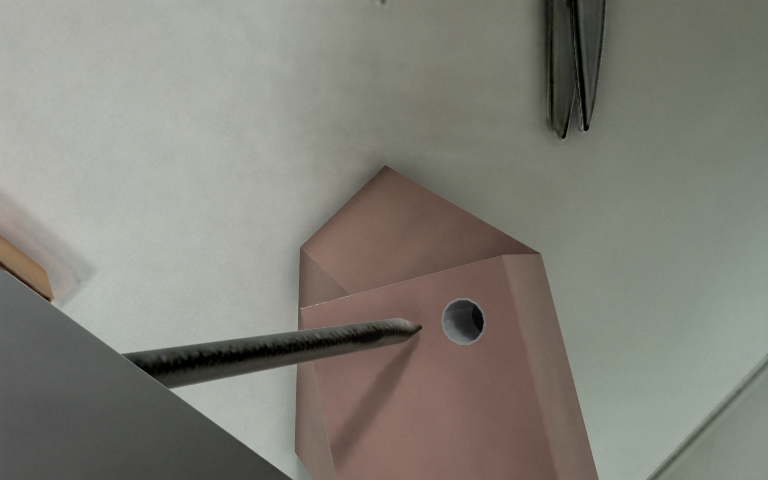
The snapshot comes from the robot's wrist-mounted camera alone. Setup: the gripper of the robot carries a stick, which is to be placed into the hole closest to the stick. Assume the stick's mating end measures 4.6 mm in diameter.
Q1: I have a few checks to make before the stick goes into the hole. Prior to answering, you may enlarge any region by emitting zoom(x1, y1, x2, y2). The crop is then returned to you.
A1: zoom(350, 240, 520, 410)
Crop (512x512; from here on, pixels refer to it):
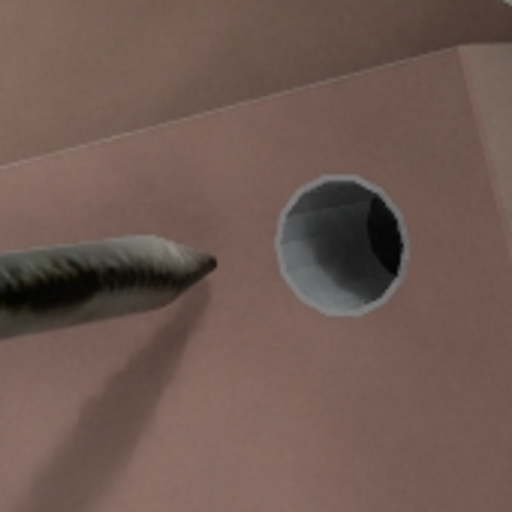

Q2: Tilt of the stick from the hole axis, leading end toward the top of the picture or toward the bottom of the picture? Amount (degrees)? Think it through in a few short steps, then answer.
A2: Leading end at [210, 262]
20 mm back along its center line: [50, 289]
If it were straight, that would be at [51, 297]
The difference has a component of 8.2 px toward the top of the picture
At about 18.48 px/mm, that's 8.2 / 18.48 = 0.4 mm
Its tail end leans asin(0.4 / 20) = 1° that way, so its leading end points toward the bottom of the picture
Final answer: 1 deg down

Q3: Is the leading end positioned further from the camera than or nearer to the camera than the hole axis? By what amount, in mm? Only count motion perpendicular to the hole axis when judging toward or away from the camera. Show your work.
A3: Leading end at [210, 262], hole at [341, 245]
Gap along the axis ≈ 2.0 mm
Pushed straight in, it lands at [224, 259]
Its miss has a component of 117.1 px further from the camera
Scale that way ≈ 14.56 px/mm
Offset = 117.1 / 14.56 = 8.0 mm
Final answer: 8.0 mm further
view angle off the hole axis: 23 deg
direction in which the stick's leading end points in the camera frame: [0.48, 0.03, 0.88]
